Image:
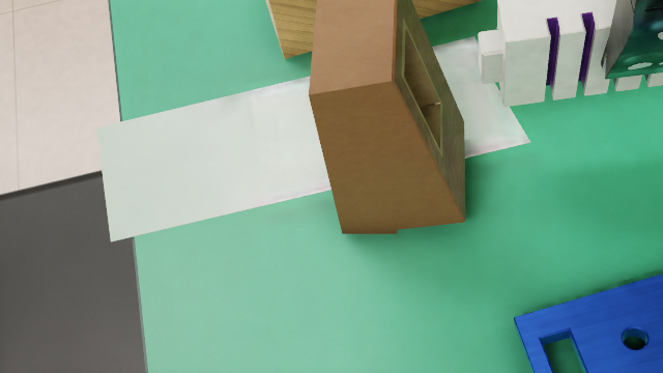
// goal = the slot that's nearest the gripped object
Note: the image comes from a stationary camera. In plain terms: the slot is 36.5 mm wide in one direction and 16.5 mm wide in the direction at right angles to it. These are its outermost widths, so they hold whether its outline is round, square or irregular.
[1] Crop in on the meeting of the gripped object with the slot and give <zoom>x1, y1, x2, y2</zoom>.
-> <zoom>343, 0, 663, 320</zoom>
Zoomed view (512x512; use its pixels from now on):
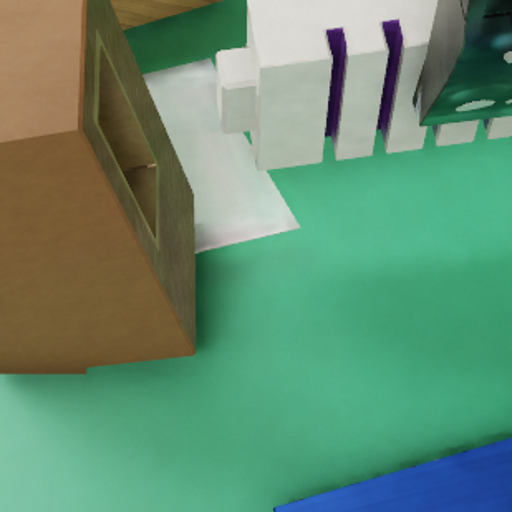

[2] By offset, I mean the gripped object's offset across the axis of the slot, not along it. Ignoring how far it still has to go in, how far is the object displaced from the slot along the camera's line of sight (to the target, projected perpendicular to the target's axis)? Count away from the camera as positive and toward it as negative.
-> +9.5 mm

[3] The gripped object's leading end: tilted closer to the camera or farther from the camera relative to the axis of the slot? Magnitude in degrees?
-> closer, 13°

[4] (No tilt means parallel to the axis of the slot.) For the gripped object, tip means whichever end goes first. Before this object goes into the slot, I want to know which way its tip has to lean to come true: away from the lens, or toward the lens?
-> Away from the lens

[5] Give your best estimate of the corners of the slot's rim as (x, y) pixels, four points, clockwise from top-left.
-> (100, 42), (156, 164), (155, 240), (98, 123)

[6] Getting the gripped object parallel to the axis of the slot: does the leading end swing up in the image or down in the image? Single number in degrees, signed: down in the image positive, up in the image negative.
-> 1

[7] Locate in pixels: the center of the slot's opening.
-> (129, 145)

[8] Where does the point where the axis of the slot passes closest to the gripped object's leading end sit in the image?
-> (215, 131)

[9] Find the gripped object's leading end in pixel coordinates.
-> (218, 93)

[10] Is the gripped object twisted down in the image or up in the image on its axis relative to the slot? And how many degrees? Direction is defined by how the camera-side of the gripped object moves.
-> down, 5°

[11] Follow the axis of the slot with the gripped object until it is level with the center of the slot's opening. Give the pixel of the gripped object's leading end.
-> (135, 108)

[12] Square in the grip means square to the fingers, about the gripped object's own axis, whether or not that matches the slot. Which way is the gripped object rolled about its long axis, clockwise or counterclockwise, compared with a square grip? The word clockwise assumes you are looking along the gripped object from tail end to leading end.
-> counterclockwise

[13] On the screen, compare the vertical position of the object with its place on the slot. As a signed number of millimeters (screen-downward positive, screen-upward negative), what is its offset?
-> -6.3 mm

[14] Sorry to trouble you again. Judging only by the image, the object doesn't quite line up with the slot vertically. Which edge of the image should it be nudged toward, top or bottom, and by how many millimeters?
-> Bottom, 6.3 mm
